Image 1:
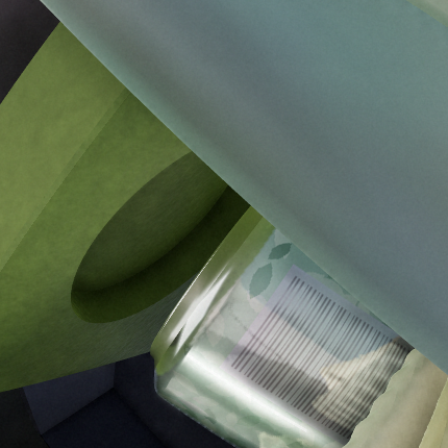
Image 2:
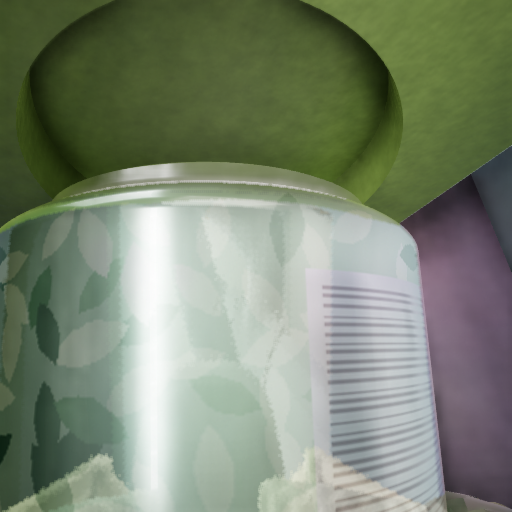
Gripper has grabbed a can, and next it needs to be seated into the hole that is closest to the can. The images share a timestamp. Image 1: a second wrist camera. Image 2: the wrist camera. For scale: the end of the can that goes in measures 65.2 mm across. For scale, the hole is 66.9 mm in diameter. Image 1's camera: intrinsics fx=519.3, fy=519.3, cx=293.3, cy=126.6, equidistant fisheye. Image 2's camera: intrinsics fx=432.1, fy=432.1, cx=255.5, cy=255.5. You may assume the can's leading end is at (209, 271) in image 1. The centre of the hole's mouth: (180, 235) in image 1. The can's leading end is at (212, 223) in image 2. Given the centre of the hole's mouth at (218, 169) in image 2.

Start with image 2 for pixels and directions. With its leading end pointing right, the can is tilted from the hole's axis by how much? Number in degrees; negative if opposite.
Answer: 1

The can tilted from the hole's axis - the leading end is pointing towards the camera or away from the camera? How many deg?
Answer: Towards, 16 deg

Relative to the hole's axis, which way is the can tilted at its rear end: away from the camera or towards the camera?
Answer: Away

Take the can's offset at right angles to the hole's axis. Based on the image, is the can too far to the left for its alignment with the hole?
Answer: Yes

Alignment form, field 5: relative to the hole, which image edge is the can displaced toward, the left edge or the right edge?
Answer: Left edge
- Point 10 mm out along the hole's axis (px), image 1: (206, 262)
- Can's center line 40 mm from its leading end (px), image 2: (213, 474)
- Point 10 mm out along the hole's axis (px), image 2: (219, 214)
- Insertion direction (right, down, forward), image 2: [-0.07, -0.87, 0.48]
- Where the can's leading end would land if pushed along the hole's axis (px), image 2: (211, 169)
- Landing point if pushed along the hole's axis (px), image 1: (178, 238)

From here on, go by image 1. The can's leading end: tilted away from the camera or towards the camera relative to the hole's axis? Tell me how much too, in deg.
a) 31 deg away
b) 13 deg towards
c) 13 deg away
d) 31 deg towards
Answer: b

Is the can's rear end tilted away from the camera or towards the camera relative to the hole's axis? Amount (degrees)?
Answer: Away, 13 deg
